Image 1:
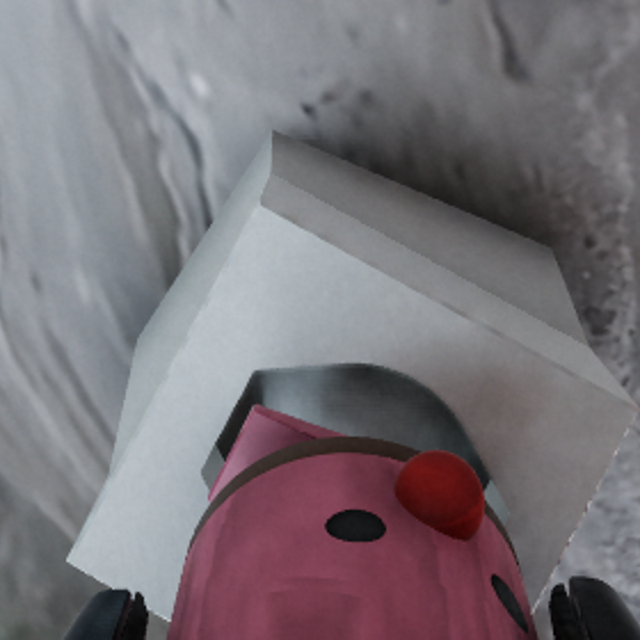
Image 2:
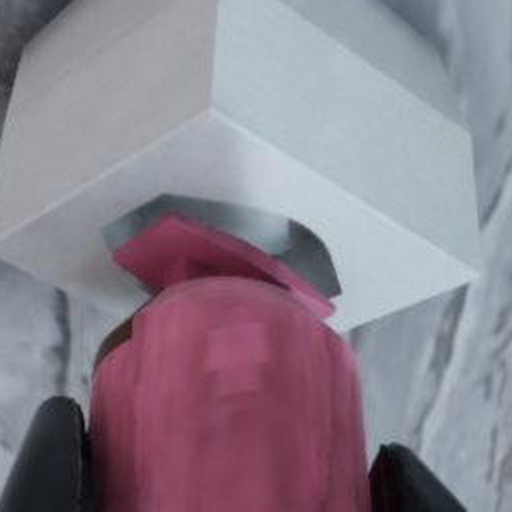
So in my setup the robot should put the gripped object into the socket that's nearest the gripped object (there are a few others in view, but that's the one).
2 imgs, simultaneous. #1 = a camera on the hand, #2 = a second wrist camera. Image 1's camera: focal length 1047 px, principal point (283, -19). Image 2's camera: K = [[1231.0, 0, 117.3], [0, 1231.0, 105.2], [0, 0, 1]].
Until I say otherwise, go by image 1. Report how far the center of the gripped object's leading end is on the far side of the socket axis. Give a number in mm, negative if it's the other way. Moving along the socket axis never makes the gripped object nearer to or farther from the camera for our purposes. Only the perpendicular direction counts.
0
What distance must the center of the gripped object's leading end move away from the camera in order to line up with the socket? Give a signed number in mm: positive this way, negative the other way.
0
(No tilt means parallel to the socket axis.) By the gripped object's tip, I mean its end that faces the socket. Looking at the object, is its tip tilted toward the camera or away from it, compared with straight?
toward
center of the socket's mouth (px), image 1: (353, 493)
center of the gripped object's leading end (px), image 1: (350, 501)
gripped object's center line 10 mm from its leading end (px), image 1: (350, 558)
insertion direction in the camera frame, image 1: [0.04, 0.05, 1.00]
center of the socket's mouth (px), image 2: (222, 262)
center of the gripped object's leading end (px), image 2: (225, 272)
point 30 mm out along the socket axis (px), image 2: (208, 478)
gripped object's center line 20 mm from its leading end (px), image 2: (225, 403)
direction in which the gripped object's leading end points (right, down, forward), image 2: [0.07, -0.71, 0.71]
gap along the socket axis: 2 mm
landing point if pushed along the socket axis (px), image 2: (226, 261)
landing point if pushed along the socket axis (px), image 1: (349, 495)
